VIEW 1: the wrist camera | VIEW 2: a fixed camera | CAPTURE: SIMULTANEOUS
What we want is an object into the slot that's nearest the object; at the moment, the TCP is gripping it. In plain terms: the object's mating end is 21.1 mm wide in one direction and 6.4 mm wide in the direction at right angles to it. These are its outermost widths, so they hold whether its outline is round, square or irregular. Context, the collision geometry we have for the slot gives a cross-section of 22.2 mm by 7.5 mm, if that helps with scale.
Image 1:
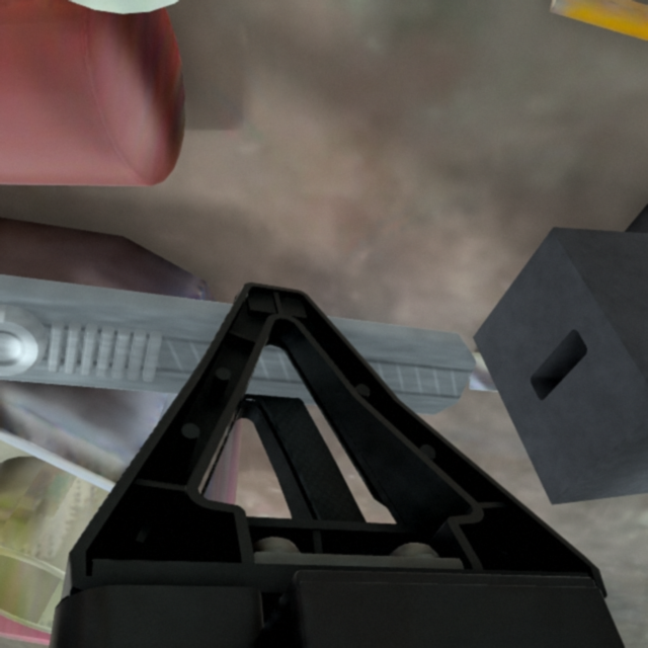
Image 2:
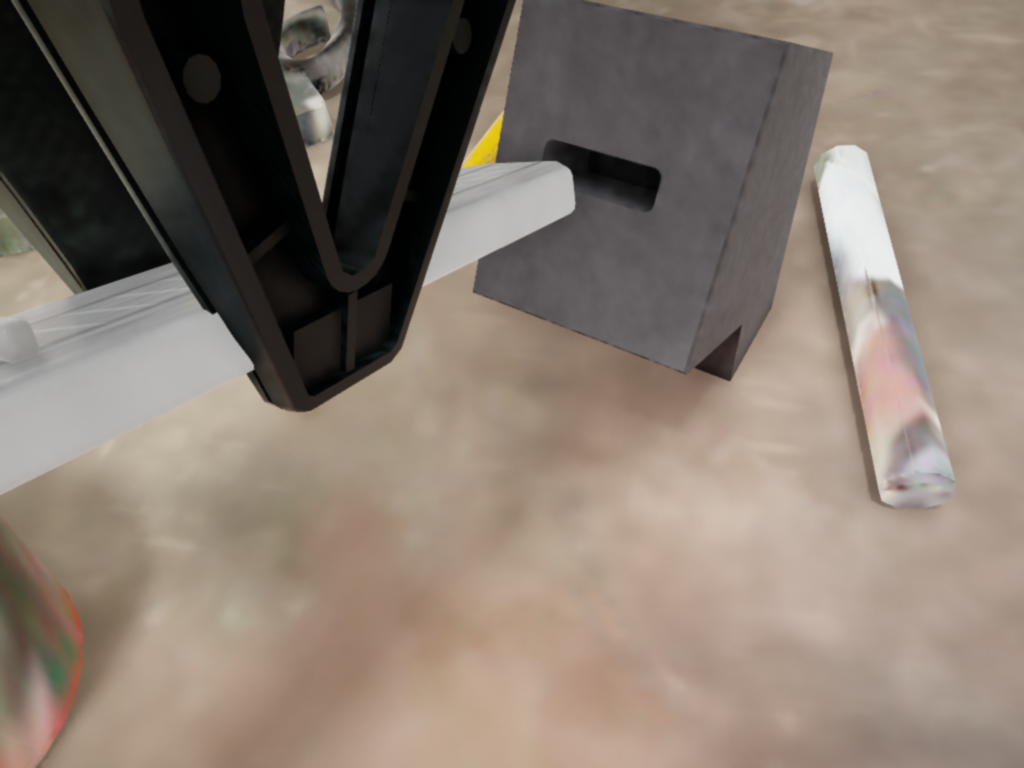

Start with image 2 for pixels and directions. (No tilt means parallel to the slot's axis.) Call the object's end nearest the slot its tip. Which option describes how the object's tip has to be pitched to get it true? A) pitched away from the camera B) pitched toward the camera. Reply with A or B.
A
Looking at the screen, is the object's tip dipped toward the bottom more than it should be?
No
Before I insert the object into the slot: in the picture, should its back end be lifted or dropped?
Lifted
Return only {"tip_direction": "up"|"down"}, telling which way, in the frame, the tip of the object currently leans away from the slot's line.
{"tip_direction": "up"}
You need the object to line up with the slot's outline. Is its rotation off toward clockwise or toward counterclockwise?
It's off toward counterclockwise.
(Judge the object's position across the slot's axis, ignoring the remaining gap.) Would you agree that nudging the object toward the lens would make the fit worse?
Yes
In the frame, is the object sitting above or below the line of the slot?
Above
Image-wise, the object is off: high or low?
High
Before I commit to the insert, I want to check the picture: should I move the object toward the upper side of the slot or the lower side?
Move it toward the lower side in the picture.
